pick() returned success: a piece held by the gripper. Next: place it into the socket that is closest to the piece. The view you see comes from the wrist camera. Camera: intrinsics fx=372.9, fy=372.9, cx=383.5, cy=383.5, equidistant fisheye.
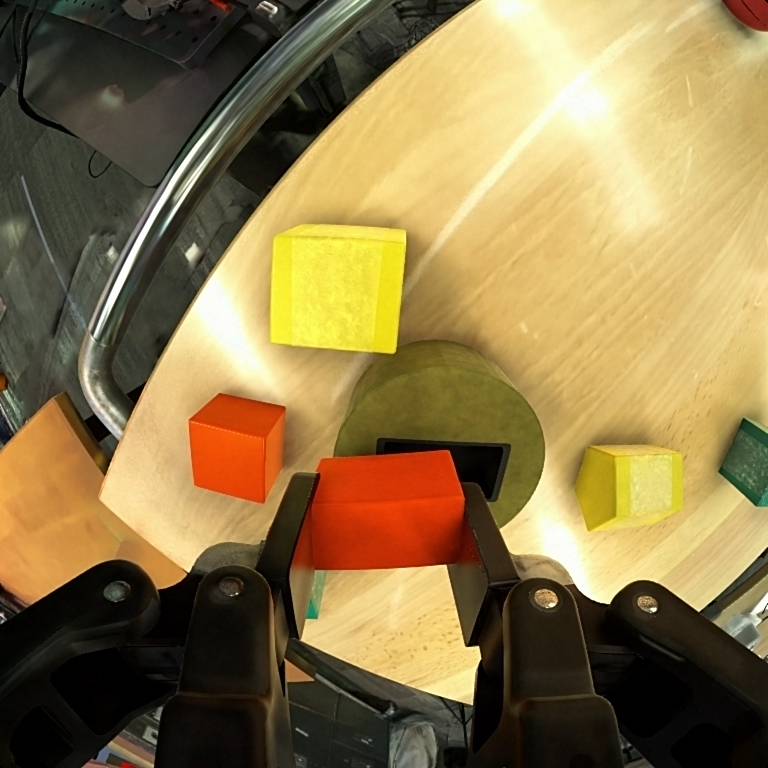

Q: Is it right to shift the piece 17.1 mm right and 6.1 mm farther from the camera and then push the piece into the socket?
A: No. Swing the piece's back end 3 degrees farther from the camera, pivoting on its leading end. Twist it 8 degrees clockwise, as seen from its back end. Then make that move, and slide it straight in.
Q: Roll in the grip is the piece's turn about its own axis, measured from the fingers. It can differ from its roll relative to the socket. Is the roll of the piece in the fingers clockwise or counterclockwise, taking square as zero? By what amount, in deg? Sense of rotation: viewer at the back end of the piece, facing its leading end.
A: 9 degrees counterclockwise
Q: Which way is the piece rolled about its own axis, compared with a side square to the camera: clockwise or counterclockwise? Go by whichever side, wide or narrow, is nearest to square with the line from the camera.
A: counterclockwise
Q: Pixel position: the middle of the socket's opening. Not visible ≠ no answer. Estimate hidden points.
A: (441, 472)
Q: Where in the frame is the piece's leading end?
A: (386, 481)
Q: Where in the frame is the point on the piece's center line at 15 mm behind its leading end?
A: (385, 511)
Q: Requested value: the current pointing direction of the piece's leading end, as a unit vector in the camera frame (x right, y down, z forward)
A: [0.02, -0.28, 0.96]
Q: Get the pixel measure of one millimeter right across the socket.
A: 3.1
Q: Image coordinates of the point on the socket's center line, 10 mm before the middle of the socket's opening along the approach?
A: (444, 490)
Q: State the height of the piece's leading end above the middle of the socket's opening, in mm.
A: 11.6
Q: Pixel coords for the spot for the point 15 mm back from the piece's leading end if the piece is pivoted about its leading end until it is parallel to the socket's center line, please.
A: (385, 513)
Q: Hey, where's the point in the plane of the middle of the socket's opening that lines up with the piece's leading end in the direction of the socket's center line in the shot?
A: (387, 460)
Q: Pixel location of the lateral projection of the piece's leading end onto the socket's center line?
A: (445, 493)
